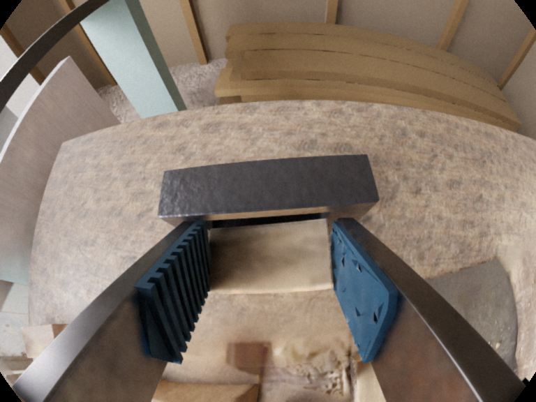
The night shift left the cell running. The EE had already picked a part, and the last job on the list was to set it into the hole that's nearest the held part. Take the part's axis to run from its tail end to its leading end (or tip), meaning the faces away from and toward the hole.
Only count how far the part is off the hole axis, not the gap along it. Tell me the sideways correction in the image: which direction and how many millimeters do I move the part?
Left, 1.7 mm

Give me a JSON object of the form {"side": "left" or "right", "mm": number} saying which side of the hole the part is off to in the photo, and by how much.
{"side": "right", "mm": 1.7}

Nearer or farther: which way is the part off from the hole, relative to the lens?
Farther

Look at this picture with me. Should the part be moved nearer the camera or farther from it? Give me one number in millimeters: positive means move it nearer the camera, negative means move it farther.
+2.7 mm

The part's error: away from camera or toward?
Away from the camera.
